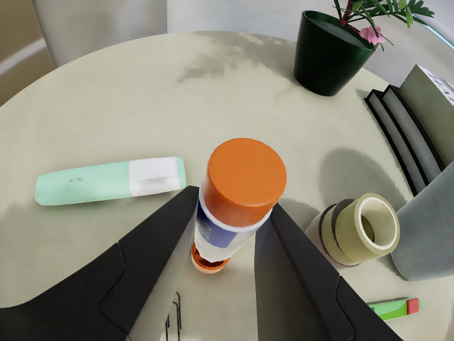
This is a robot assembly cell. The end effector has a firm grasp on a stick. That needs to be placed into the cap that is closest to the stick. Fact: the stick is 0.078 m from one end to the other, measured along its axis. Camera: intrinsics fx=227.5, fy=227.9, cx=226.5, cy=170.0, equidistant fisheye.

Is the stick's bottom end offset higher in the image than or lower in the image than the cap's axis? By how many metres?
Higher, 0.0015 m
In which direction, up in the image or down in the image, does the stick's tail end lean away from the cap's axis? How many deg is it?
0 degrees
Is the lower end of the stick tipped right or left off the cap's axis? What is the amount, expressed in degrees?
Left, 1 degree
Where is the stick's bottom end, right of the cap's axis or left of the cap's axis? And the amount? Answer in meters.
Right, 0.0006 m
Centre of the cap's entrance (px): (211, 250)
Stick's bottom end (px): (213, 247)
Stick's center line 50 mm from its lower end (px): (228, 214)
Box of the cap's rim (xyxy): [194, 234, 228, 267]
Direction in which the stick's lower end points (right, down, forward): [-0.15, 0.52, 0.84]
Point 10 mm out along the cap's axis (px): (213, 246)
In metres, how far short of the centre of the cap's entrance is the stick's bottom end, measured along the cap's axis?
Unclear from nearly end-on: probably 0.0000 to 0.0050 m. A side view would help.
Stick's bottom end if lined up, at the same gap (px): (212, 249)
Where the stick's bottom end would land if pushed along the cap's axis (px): (212, 248)
